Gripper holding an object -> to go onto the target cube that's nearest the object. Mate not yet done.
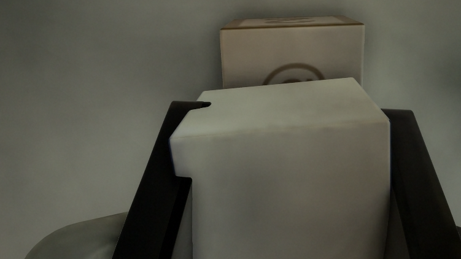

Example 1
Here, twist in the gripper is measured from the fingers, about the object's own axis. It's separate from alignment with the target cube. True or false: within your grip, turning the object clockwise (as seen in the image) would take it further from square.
False
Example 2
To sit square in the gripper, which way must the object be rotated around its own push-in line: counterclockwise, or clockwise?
It must be rotated clockwise, by 7 degrees.
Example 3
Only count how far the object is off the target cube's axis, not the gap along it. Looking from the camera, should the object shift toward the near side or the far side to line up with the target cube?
Near side
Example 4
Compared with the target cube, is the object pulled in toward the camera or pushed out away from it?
Pushed out
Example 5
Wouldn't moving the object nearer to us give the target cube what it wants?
Yes
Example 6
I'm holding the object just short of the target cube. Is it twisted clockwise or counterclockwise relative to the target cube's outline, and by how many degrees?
Counterclockwise, 4 degrees.
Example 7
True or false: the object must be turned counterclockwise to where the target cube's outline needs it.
False
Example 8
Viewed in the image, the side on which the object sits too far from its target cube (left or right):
Left
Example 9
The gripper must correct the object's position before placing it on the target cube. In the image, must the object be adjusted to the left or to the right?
To the right
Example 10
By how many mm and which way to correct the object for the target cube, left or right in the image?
2.9 mm right
